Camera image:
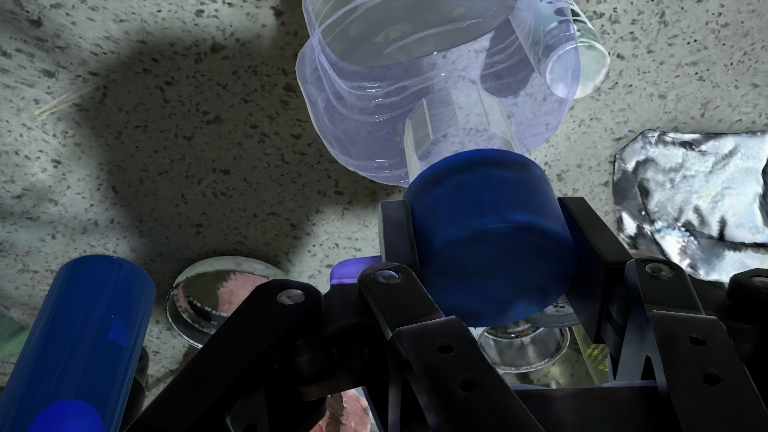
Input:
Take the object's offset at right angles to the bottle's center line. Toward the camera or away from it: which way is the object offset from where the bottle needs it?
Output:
Toward
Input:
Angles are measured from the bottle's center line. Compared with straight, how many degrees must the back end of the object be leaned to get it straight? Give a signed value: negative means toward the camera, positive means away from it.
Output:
-6.0°
